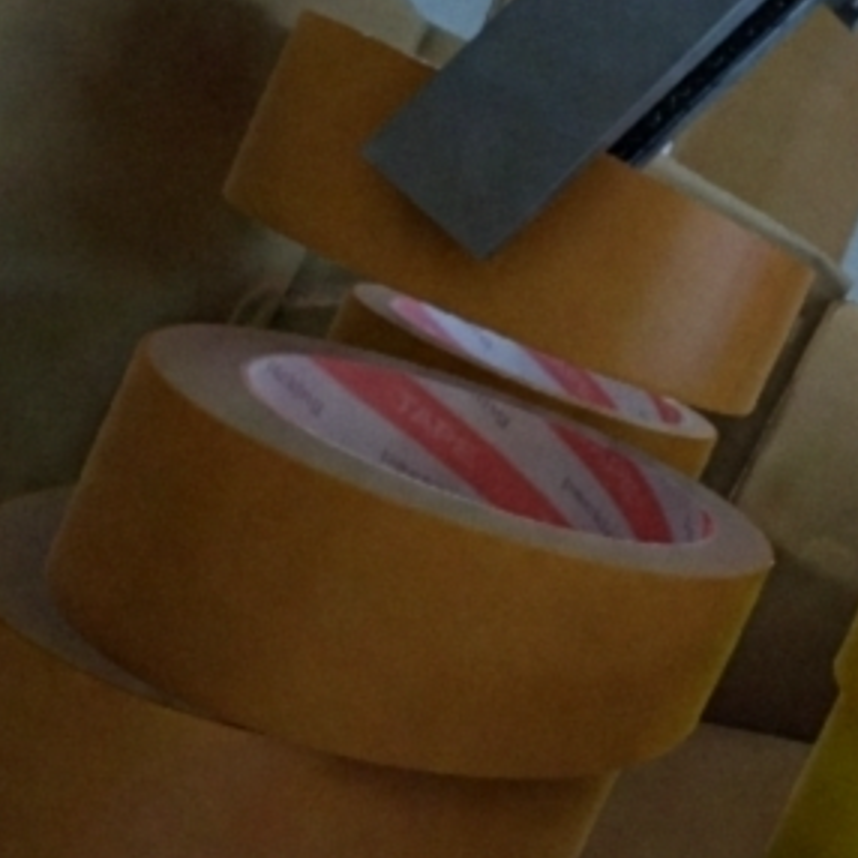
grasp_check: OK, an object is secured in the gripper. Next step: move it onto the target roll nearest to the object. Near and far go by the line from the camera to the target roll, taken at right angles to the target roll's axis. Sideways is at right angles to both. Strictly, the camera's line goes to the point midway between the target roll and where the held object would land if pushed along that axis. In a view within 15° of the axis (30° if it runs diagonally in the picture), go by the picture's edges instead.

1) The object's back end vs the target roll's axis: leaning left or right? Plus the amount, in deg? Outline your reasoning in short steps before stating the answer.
Bottom at [521, 312]
30 mm back along its center line: [580, 183]
If it were straight, that would be at [579, 183]
The difference has a component of 0.2 px right
At about 5.5 px/mm, that's 0.2 / 5.5 = 0.0 mm
Its back end leans asin(0.0 / 30) = 0° that way
Answer: 0 deg
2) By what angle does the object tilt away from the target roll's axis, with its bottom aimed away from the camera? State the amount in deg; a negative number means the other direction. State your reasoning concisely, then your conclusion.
If it were straight, the object would be seen about 83° from end-on
It's seen about 84° from end-on
Its back end leans 84 - 83 = 1° away from the camera, so its bottom points toward the camera
Answer: -1
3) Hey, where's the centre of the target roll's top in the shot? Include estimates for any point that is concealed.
[509, 449]
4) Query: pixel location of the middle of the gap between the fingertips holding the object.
[469, 203]
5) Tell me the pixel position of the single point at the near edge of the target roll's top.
[480, 533]
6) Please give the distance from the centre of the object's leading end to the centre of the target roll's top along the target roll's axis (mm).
18.8
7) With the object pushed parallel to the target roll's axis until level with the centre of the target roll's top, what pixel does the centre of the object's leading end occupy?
[485, 391]
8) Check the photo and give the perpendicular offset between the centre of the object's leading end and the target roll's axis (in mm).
43.0
